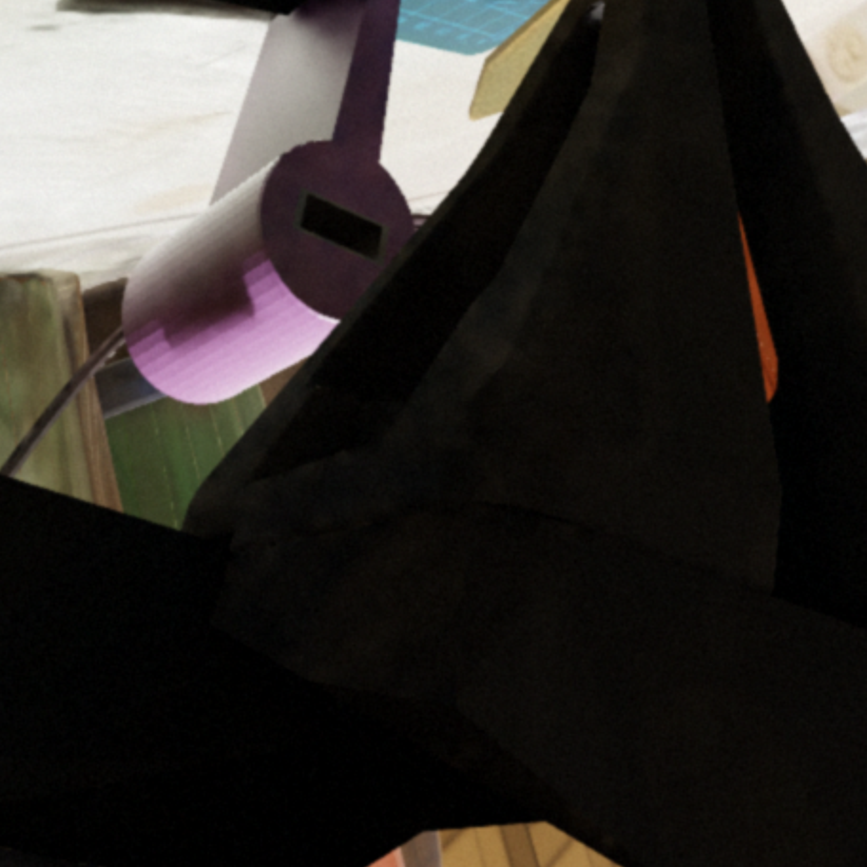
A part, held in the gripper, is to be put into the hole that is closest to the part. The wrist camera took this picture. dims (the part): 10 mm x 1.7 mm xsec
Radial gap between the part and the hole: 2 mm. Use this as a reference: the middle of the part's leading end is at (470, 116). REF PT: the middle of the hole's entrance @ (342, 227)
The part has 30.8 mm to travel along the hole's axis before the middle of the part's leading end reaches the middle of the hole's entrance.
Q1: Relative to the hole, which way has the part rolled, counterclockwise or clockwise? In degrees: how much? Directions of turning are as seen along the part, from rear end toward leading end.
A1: clockwise, 2 degrees
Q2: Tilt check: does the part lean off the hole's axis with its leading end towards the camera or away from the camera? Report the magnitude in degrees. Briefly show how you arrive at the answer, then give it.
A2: Leading end at (470, 116)
10 mm back along its center line: (517, 75)
If it were straight, that would be at (517, 85)
The difference has a component of 6.5 px away from the camera
At about 4.6 px/mm, that's 6.5 / 4.6 = 1.4 mm
Its rear end leans asin(1.4 / 10) = 8° that way, so its leading end points towards the camera
Answer: towards, 8 degrees
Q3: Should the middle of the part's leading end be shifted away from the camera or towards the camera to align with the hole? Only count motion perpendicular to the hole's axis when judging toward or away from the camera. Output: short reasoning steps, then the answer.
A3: Leading end at (470, 116), hole at (342, 227)
Gap along the axis ≈ 30.8 mm
Pushed straight in, it lands at (346, 197)
Its miss has a component of 18.2 px away from the camera
Scale that way ≈ 5.15 px/mm
Offset = 18.2 / 5.15 = 3.5 mm
Answer: towards
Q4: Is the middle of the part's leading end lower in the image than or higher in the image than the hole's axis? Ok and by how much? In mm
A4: higher, 3.6 mm
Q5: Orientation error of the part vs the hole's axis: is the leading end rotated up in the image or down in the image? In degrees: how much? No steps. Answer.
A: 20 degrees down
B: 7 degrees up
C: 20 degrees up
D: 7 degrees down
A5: D
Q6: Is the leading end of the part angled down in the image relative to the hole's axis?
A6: yes
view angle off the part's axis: 57 degrees
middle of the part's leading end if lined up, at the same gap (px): (469, 147)
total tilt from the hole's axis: 11 degrees
